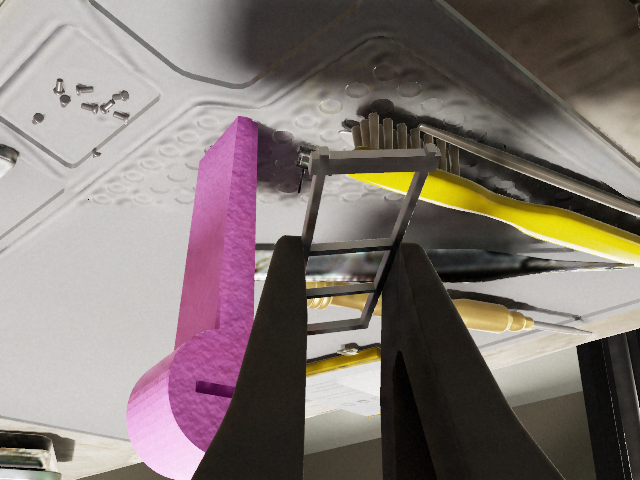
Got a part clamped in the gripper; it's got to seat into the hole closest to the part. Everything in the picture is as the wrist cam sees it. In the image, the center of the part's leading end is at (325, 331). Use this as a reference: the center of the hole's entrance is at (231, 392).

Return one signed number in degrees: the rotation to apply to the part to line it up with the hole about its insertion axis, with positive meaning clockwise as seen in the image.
7
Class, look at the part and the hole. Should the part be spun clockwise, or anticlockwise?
clockwise
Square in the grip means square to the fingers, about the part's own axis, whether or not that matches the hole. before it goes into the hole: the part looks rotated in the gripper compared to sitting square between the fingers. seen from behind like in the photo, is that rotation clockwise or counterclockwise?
counterclockwise
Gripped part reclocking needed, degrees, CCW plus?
-9°
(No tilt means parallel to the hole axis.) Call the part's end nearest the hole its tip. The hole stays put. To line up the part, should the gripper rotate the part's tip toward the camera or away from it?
Rotate the tip 12° toward the camera.
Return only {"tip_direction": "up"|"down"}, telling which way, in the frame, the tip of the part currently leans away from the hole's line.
{"tip_direction": "down"}
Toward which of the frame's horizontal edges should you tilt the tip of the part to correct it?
Toward the top edge
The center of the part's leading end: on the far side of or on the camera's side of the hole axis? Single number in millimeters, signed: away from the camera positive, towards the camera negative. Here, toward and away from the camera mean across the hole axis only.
1.8
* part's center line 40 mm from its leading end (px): (372, 162)
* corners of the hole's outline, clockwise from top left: (196, 380), (265, 392), (264, 403), (195, 392)
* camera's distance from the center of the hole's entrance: 15.5 cm
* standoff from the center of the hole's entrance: 34.1 mm
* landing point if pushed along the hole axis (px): (235, 382)
